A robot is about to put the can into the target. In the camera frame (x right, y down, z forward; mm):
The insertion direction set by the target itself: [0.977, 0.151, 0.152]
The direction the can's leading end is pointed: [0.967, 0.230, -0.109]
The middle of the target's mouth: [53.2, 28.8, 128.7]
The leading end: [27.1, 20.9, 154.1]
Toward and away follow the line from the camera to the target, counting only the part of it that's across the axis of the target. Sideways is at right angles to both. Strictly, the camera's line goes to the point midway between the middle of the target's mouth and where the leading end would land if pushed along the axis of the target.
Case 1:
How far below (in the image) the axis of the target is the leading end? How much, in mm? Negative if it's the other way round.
-7.8
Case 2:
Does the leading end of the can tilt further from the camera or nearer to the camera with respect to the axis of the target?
Nearer
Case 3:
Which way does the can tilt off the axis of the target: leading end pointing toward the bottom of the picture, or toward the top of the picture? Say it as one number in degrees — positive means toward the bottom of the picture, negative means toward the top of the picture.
7
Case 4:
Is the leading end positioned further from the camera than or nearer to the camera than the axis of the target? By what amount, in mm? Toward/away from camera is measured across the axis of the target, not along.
Further, 28.4 mm
